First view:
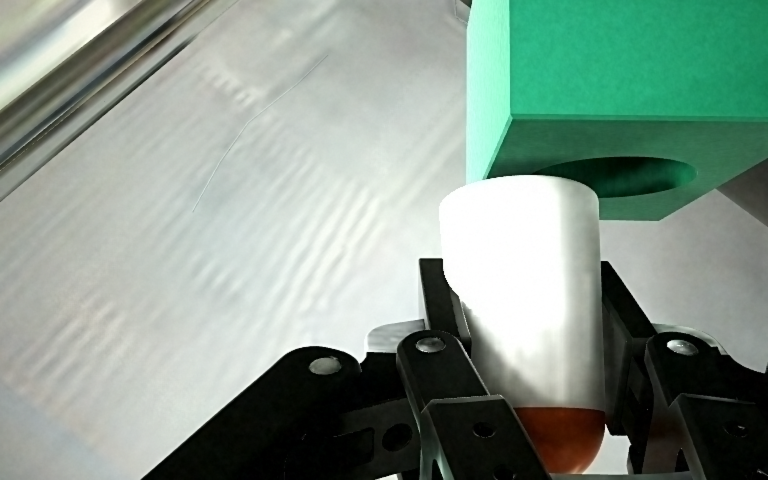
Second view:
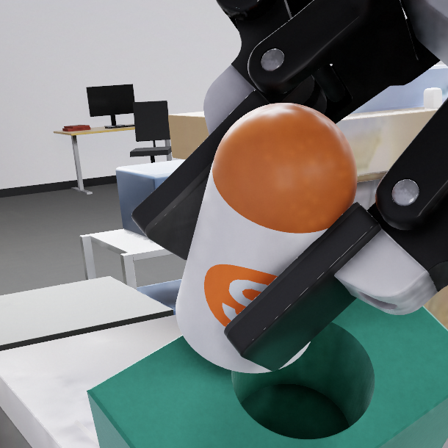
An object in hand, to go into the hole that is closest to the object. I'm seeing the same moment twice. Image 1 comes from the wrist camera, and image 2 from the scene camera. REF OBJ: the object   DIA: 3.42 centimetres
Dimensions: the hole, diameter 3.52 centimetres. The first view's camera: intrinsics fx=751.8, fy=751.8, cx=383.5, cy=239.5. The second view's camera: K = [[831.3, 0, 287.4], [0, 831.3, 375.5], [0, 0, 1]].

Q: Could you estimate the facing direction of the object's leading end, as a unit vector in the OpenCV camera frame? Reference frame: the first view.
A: [0.00, -0.95, 0.31]
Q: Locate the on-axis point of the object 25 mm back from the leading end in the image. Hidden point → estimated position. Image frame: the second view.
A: (264, 247)
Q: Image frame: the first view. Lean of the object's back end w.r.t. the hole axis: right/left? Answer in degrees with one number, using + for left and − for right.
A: -3
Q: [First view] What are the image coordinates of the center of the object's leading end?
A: (517, 204)
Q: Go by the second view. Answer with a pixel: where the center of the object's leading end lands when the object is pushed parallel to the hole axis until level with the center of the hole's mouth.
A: (244, 328)
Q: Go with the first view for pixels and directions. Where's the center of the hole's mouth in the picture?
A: (609, 179)
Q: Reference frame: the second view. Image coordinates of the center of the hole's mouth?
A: (303, 374)
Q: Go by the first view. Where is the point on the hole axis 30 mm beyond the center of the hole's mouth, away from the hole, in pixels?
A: (613, 319)
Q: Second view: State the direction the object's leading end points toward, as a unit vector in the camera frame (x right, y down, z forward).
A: [-0.22, 0.56, 0.80]
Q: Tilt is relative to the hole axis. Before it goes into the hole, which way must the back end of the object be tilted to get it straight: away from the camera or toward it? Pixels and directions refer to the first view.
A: The back end must be tilted 8° away from the camera.
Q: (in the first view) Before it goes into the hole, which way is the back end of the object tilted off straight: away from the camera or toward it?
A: The back end is tilted 8° toward the camera.
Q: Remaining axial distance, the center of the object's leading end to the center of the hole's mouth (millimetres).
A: 4.9 mm
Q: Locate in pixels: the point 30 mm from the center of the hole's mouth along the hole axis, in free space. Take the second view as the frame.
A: (318, 302)
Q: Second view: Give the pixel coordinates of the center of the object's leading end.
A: (245, 317)
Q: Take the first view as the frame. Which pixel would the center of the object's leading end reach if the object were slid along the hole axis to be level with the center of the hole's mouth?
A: (517, 182)
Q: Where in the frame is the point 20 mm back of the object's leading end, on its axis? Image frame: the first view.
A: (522, 292)
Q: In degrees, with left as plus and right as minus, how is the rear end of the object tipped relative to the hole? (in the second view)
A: -7°
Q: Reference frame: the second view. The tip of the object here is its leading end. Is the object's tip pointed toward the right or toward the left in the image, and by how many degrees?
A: Toward the left, 7°
